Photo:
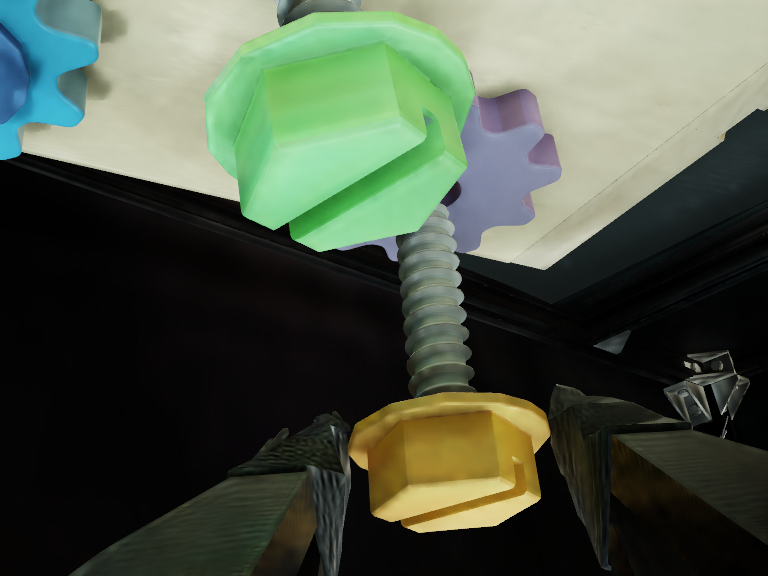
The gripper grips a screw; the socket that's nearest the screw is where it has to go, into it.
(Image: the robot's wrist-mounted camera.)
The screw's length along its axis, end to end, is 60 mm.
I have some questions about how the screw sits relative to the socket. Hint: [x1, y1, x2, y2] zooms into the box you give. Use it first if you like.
[270, 90, 610, 430]
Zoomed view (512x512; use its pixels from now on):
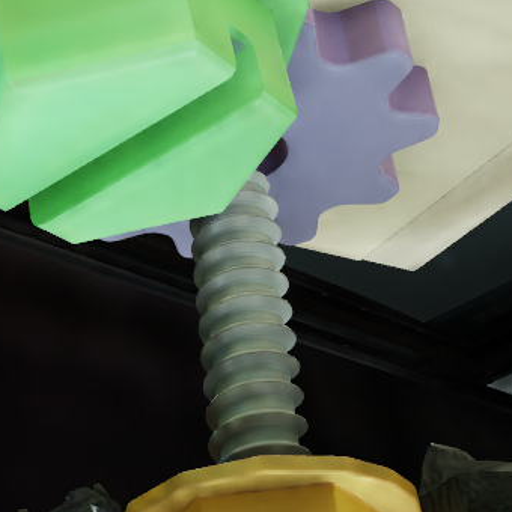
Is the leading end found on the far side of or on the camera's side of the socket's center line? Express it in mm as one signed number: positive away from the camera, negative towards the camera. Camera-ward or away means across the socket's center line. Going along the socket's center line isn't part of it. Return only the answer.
-0.3
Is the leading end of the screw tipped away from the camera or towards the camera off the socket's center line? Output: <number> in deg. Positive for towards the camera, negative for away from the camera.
-5
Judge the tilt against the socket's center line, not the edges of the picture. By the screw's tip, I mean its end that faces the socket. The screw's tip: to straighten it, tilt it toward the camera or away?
Toward, by 5°.
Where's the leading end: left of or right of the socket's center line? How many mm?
Left, 2.0 mm
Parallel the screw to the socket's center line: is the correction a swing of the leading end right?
No
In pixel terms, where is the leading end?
(228, 188)
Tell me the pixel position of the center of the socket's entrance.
(238, 157)
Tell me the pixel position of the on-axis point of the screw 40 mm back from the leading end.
(258, 462)
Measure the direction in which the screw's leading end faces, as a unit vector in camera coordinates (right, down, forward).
[-0.06, -0.84, 0.54]
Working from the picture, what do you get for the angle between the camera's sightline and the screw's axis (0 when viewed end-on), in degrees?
52°
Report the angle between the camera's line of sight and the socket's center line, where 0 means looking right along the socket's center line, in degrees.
56°
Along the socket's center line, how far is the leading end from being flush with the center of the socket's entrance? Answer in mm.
4.9 mm
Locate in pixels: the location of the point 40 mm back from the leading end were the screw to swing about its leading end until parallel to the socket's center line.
(269, 472)
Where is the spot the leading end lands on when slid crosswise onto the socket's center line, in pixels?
(243, 187)
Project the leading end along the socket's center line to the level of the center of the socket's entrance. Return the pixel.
(223, 158)
